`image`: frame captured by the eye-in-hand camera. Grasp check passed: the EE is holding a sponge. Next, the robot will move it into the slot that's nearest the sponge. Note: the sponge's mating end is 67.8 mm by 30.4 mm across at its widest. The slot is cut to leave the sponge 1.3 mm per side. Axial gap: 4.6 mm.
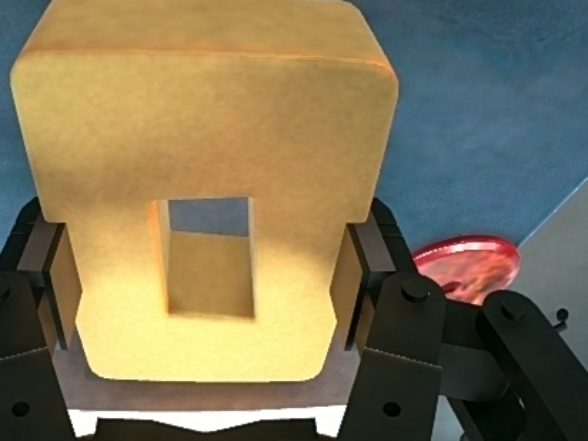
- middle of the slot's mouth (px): (196, 332)
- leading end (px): (203, 341)
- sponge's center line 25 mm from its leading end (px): (206, 290)
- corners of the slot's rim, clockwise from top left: (93, 289), (302, 284), (312, 376), (83, 380)
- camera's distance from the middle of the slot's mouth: 18.0 cm
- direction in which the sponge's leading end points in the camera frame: [-0.04, 0.74, 0.67]
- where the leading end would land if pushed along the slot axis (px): (204, 347)
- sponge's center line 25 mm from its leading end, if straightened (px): (199, 301)
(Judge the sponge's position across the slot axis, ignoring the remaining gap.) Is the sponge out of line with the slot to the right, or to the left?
right
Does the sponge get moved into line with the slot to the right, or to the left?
left
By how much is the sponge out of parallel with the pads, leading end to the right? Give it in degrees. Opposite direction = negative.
-2
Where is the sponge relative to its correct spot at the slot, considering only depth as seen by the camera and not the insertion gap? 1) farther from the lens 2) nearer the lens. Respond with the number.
2
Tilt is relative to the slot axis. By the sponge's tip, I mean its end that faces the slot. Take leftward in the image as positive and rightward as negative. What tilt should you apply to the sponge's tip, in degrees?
-5°
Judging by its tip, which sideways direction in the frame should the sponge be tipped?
Right
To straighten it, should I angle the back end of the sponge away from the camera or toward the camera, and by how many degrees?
Toward the camera, 7 degrees
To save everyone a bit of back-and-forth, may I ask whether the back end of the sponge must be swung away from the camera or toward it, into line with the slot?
Toward
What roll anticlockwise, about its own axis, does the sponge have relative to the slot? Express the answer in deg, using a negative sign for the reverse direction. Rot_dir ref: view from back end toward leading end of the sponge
0
